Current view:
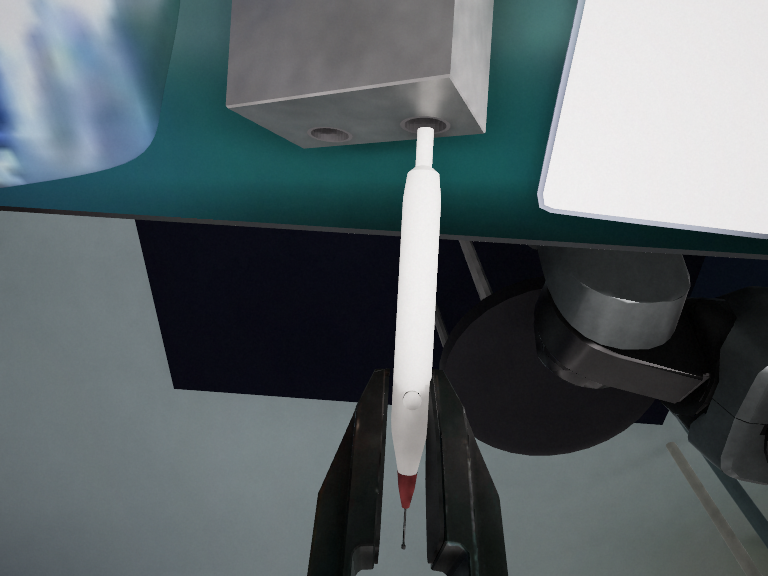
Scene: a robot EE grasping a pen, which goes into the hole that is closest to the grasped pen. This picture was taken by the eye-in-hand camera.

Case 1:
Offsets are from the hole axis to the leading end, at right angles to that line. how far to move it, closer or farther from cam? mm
farther, 2.1 mm
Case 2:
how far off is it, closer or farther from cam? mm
closer, 2.1 mm
